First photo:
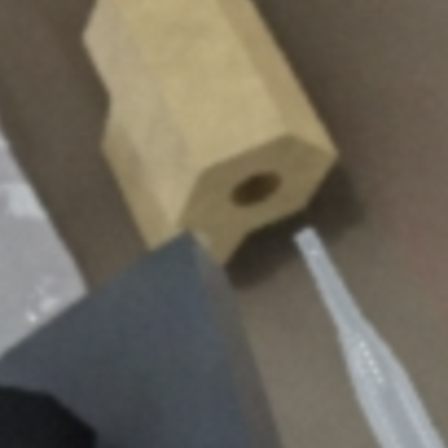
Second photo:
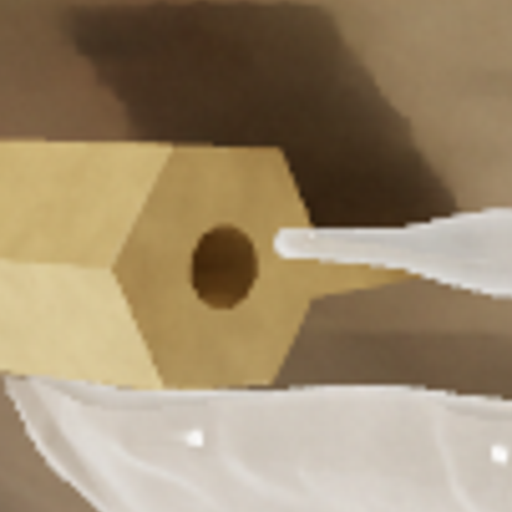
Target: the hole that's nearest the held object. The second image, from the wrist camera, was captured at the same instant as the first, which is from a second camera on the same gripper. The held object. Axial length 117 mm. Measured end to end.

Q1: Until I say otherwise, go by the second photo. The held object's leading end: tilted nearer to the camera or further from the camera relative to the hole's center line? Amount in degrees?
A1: Nearer, 1°
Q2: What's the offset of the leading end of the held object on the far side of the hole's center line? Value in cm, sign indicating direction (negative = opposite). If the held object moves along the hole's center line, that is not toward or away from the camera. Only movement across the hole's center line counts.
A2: -0.2
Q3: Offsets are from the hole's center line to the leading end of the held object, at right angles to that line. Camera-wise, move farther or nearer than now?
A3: Farther
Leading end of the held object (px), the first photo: [304, 235]
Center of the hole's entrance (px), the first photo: [255, 189]
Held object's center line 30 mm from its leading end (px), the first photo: [395, 413]
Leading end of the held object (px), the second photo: [287, 242]
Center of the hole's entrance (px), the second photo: [224, 267]
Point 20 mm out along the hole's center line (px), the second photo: [375, 278]
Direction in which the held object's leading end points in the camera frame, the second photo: [-0.79, 0.00, 0.62]
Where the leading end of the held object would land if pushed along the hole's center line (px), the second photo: [211, 237]
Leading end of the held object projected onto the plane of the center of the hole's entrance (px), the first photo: [276, 180]
